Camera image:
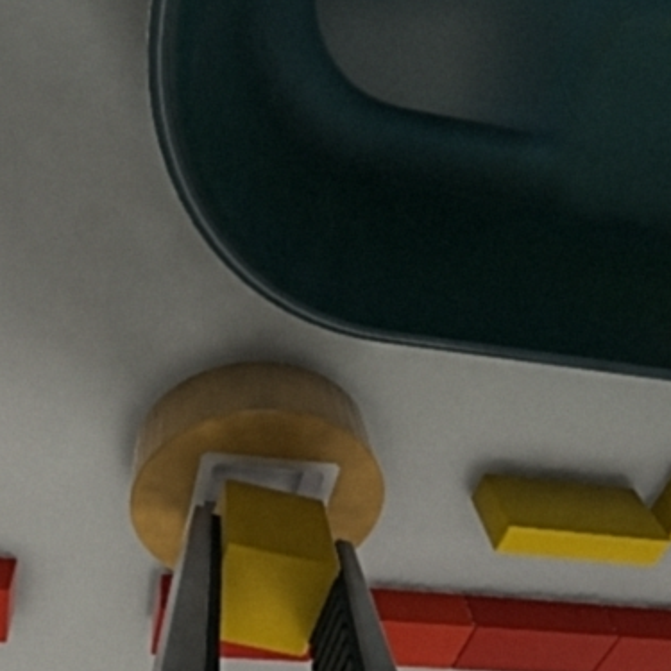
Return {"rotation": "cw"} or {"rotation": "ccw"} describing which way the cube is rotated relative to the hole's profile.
{"rotation": "cw"}
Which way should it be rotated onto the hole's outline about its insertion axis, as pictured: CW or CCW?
CCW
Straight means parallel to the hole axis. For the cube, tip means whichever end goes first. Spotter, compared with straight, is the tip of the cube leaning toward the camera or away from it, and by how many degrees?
Away from the camera, 12°
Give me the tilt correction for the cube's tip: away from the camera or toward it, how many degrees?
Toward the camera, 12°
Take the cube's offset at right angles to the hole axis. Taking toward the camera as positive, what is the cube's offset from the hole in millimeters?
-2 mm
